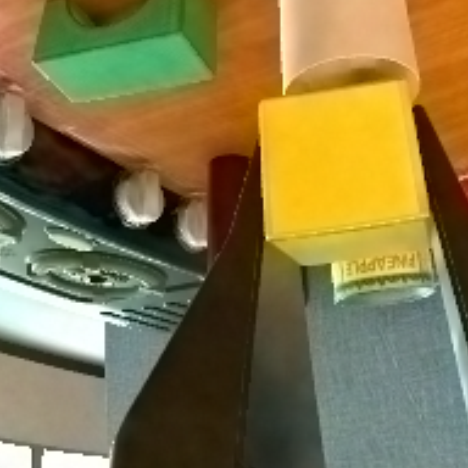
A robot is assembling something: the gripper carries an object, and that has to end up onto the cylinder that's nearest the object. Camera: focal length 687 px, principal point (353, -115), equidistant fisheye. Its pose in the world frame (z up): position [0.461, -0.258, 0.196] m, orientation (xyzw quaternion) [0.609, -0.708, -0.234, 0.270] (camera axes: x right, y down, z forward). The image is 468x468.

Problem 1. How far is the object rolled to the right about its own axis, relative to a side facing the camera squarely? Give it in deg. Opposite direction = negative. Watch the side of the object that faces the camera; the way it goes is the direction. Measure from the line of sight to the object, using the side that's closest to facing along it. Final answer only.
-6
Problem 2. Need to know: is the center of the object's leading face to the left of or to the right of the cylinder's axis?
left
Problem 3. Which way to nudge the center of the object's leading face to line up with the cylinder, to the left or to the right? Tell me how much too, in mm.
right, 2.4 mm
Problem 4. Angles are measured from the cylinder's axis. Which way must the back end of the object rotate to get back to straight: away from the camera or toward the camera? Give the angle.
Toward the camera, 7°
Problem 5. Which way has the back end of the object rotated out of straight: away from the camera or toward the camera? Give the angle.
Away from the camera, 7°
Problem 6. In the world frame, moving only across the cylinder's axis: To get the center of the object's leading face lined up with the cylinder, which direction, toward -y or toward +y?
-y
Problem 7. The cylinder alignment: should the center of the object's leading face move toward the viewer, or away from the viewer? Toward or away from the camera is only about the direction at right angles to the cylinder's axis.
toward
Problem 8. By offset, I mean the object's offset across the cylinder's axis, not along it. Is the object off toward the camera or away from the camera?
away from the camera
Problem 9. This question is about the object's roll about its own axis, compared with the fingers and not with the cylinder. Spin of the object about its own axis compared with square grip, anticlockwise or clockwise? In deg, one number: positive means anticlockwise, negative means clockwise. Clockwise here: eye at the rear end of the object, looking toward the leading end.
1
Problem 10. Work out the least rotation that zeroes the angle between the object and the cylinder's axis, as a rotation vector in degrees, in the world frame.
[0, 7, 0]
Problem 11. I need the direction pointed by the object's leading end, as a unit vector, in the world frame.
[0.12, 0.01, -0.99]
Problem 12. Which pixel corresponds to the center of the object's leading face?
(343, 115)
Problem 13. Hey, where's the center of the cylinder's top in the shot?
(352, 95)
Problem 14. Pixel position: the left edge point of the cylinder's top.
(283, 102)
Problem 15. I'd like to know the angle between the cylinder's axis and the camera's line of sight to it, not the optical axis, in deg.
59 degrees
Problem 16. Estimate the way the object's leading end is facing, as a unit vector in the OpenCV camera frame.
[-0.12, -0.74, 0.66]
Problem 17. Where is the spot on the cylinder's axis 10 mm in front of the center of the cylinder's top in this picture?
(357, 137)
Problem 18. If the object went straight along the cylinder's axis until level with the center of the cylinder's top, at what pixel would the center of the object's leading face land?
(341, 102)
